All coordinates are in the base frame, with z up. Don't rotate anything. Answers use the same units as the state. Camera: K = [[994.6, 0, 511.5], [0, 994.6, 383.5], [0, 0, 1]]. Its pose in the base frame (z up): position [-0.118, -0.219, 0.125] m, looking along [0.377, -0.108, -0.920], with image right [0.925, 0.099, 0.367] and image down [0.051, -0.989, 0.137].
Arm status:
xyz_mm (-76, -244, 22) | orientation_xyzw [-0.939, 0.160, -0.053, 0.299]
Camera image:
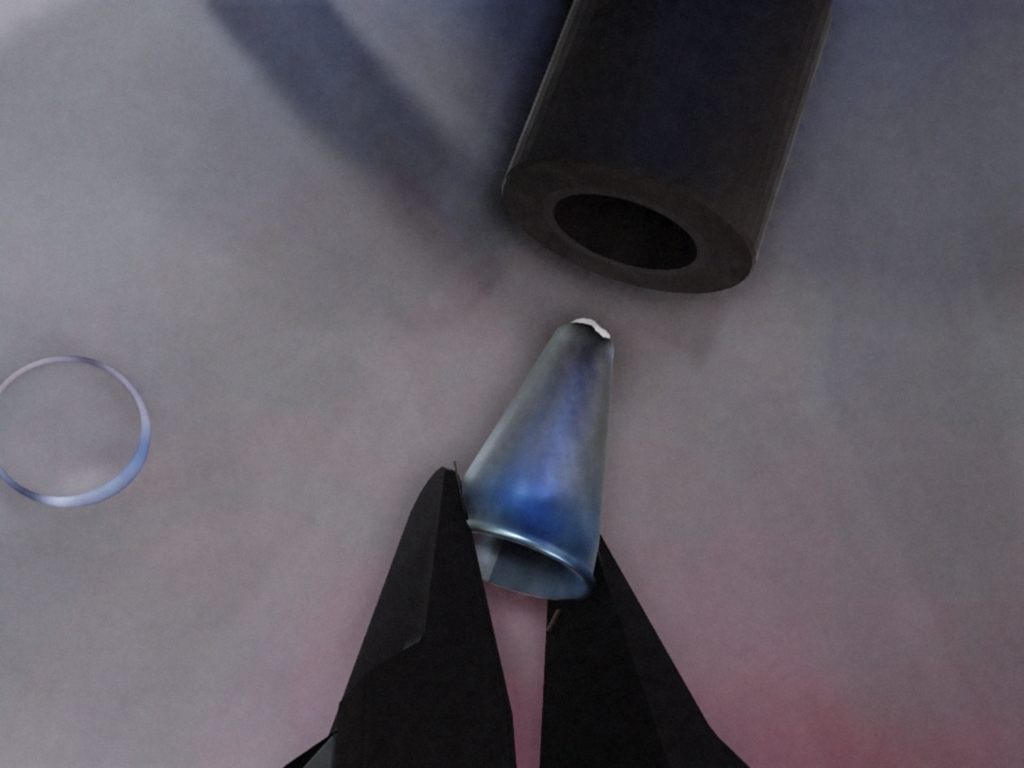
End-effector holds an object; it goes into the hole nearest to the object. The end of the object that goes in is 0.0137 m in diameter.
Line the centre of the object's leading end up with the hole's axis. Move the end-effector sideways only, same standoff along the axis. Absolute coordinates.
(-78, -242, 27)
